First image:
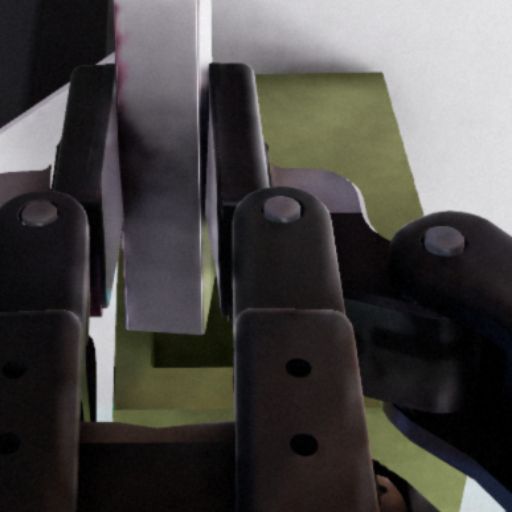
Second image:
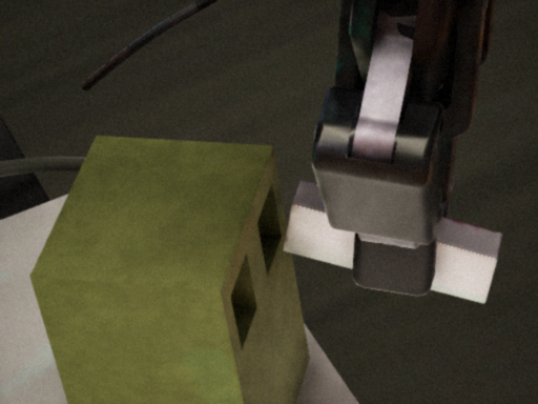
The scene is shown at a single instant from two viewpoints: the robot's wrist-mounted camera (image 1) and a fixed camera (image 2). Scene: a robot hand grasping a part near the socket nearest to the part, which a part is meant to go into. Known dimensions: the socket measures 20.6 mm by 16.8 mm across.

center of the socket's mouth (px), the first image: (199, 317)
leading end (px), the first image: (172, 304)
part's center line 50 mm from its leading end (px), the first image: (163, 26)
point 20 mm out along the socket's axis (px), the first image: (199, 234)
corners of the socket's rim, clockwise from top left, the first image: (150, 271), (244, 270), (253, 367), (150, 368)
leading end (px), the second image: (290, 215)
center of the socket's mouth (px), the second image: (269, 229)
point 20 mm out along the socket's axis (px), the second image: (339, 234)
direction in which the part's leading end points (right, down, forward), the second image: [-0.96, -0.25, 0.08]
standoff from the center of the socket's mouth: 5 mm
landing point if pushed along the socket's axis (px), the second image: (272, 213)
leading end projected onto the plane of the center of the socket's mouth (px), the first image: (172, 325)
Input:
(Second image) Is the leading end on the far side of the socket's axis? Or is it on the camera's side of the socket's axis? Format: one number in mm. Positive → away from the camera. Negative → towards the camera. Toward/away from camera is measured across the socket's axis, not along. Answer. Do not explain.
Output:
+2
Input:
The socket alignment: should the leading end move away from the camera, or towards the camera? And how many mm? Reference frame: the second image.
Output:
towards, 2 mm
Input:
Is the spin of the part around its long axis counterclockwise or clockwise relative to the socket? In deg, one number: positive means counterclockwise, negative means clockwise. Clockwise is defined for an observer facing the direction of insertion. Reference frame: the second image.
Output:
-8.7
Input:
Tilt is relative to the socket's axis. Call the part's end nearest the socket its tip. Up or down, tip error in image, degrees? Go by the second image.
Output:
Up 10.7°
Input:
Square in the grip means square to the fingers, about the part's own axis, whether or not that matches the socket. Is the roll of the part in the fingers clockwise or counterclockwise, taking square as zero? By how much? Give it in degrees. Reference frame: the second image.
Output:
clockwise, 8.0°
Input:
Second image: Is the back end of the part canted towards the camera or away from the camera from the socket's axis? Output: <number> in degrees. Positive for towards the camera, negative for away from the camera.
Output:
-10.8
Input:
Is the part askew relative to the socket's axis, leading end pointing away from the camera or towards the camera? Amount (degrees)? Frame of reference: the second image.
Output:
towards, 10.8°
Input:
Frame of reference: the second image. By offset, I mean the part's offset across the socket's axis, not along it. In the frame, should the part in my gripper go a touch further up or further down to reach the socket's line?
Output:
down
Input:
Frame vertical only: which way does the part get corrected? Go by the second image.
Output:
Toward the bottom
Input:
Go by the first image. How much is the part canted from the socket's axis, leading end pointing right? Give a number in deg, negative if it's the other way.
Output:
+0.5
